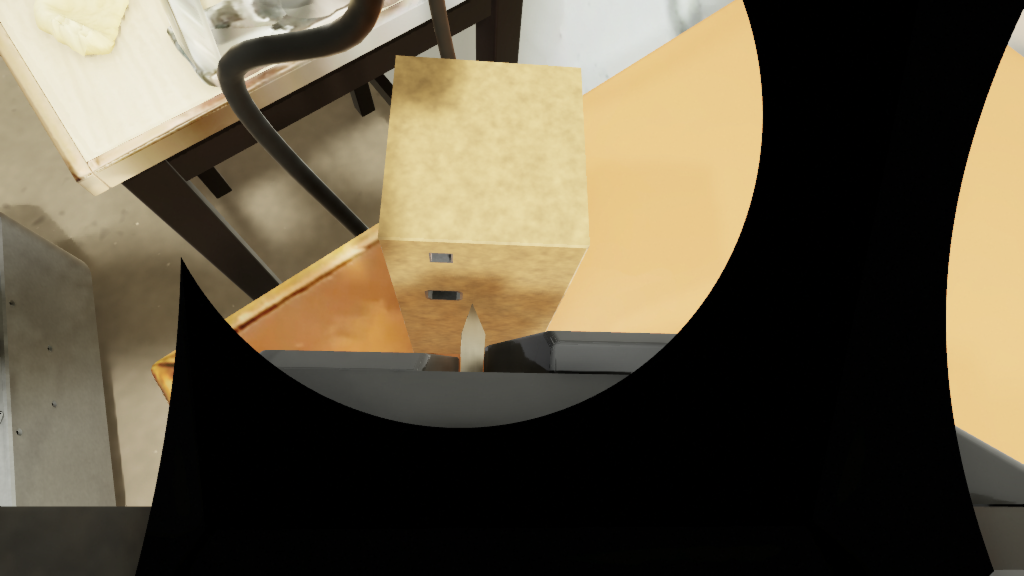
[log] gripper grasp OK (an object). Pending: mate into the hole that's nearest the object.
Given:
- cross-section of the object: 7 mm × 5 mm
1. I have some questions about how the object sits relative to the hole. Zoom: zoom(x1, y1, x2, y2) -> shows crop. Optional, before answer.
zoom(410, 250, 550, 390)
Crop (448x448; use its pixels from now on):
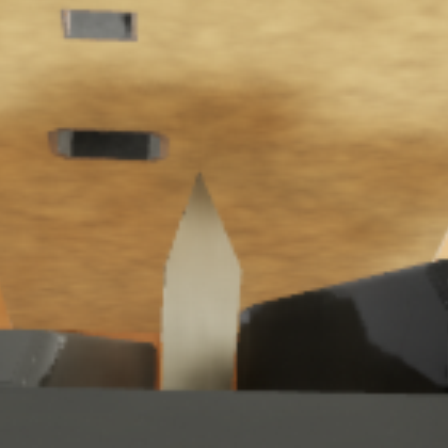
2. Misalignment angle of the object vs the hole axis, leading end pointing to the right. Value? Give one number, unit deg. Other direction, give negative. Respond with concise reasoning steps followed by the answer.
Leading end at (199, 171)
10 mm back along its center line: (196, 293)
If it were straight, that would be at (196, 293)
The difference has a component of 1.0 px to the right
At about 12.91 px/mm, that's 1.0 / 12.91 = 0.1 mm
Its back end leans asin(0.1 / 10) = 1° that way, so its leading end points to the left
So: -1
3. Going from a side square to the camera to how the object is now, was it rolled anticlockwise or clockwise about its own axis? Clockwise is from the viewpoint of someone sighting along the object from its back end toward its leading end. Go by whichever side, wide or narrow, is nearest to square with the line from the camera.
Clockwise
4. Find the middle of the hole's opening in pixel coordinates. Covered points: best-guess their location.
(108, 145)
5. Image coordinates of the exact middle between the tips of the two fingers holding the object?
(194, 417)
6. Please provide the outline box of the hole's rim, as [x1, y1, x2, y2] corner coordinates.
[55, 130, 159, 159]
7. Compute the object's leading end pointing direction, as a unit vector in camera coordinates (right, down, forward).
[0.00, -0.94, 0.35]
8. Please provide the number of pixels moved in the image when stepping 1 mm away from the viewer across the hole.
4.3
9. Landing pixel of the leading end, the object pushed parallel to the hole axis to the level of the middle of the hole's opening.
(200, 148)
